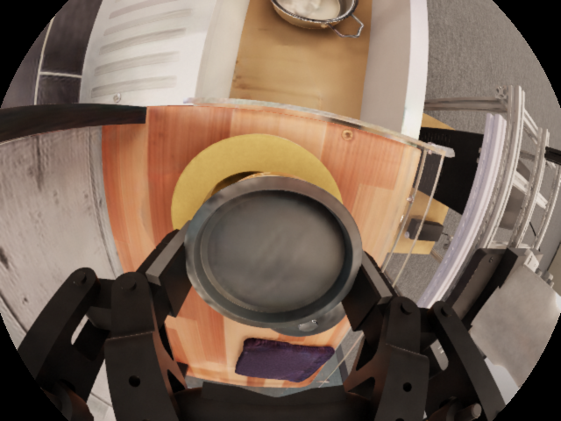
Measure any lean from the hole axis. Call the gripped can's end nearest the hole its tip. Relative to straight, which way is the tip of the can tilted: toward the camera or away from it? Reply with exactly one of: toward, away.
away
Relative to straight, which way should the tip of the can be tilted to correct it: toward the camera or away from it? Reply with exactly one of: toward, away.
toward
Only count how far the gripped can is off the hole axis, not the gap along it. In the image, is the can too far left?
No
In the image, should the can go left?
Yes
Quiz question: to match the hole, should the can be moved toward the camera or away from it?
Away from it
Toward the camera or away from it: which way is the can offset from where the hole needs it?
Toward
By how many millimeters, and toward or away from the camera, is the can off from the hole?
5.9 mm toward the camera.
